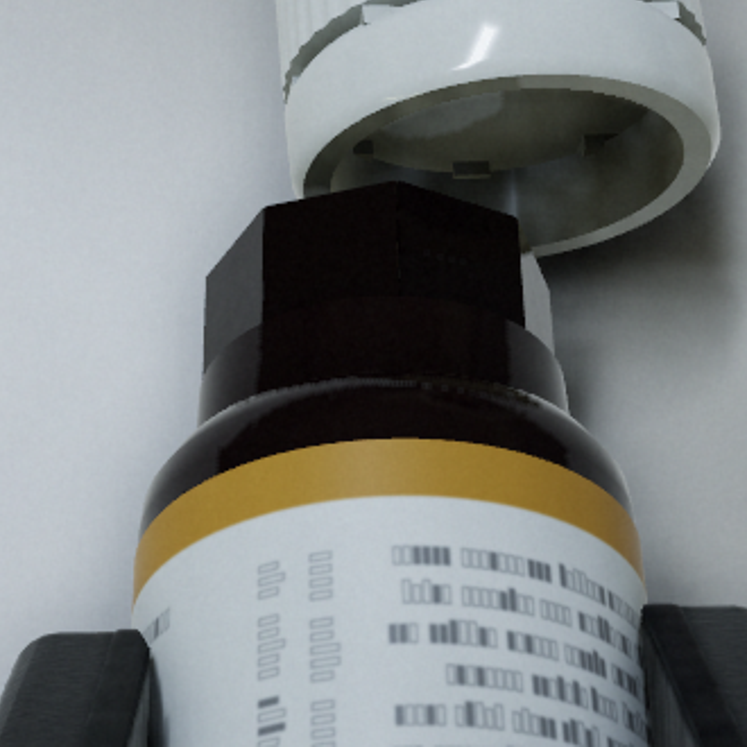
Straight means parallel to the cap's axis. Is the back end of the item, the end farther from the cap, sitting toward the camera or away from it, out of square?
Toward the camera
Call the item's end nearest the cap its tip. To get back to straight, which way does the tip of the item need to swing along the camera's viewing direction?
Toward the camera
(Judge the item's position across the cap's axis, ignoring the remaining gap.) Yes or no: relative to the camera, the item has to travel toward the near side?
Yes
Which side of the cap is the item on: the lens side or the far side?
the far side
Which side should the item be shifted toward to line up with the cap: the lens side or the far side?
the lens side
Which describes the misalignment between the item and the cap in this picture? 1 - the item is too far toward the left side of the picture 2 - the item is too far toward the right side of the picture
1
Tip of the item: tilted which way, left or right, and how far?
2° to the right
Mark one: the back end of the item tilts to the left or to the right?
left
